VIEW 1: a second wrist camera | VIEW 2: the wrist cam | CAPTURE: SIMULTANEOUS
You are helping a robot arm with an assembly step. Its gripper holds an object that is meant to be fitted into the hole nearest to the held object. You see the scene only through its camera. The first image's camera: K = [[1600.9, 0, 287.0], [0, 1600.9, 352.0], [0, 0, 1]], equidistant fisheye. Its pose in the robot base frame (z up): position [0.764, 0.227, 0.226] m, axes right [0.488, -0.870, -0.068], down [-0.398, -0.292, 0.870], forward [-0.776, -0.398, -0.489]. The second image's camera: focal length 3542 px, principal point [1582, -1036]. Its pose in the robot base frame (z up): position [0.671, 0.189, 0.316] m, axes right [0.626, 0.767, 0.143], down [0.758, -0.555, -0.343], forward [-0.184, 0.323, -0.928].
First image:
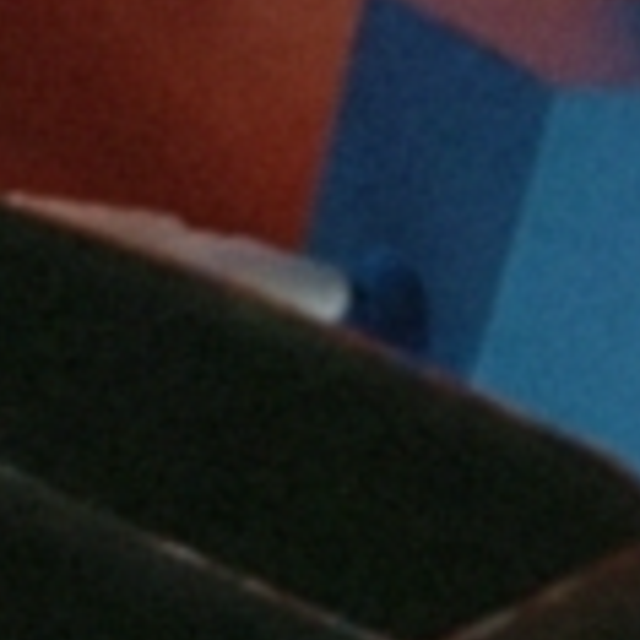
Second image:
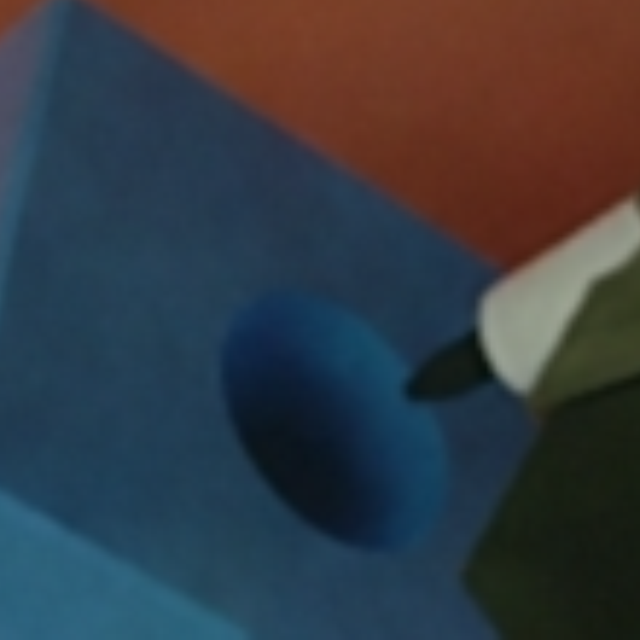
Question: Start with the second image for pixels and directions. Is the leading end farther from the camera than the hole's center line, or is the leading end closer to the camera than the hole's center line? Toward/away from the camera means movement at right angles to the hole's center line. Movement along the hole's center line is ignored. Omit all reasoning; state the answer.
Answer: Farther

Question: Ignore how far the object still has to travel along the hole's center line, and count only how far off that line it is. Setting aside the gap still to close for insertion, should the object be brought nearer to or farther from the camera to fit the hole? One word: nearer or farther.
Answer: nearer

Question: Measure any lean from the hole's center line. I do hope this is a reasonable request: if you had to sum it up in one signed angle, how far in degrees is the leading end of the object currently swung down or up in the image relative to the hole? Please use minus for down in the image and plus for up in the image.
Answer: +13°

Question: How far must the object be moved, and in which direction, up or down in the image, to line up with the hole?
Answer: 1.1 mm up

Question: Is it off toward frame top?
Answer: No
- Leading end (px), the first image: [367, 296]
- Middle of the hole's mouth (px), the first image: [387, 315]
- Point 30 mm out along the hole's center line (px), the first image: [92, 348]
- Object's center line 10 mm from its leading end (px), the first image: [287, 288]
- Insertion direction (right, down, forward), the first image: [0.82, -0.10, 0.57]
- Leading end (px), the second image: [409, 392]
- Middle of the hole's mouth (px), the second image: [336, 418]
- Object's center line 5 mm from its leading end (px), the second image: [512, 340]
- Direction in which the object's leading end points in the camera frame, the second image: [-0.88, 0.46, 0.07]
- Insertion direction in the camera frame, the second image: [-0.76, 0.65, 0.10]
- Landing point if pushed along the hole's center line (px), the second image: [370, 425]
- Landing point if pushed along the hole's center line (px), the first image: [387, 294]
